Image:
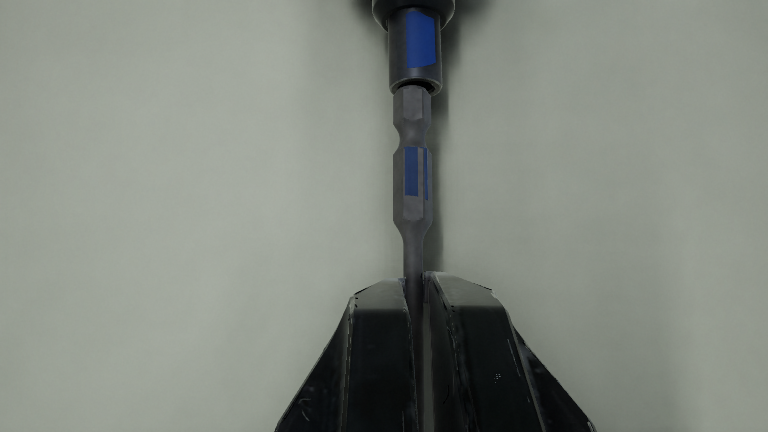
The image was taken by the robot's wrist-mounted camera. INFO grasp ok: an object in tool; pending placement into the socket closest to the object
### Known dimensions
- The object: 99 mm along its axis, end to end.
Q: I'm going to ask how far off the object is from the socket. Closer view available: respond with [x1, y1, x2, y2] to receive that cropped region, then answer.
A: [270, 0, 540, 270]
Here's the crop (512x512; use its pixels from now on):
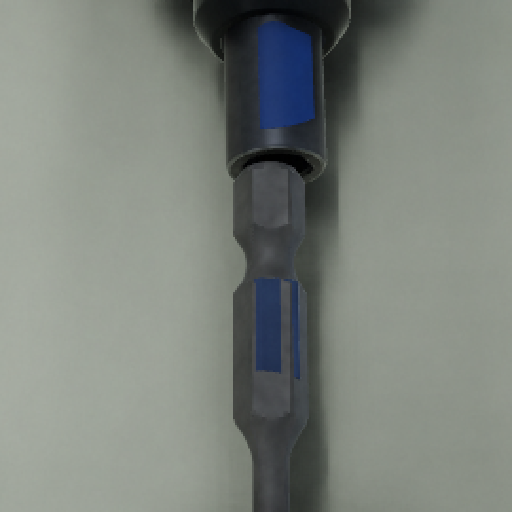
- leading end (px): (269, 172)
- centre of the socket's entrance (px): (276, 169)
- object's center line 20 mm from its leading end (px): (270, 366)
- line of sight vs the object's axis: 64°
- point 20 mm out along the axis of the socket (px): (281, 358)
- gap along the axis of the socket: 1.7 mm
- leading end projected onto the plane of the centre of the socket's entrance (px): (268, 157)
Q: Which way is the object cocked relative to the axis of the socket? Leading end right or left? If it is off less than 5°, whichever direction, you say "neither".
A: neither
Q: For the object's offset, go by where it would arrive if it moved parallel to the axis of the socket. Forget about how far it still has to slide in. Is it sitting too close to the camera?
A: Yes
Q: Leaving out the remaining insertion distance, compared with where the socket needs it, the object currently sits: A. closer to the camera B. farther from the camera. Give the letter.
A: A
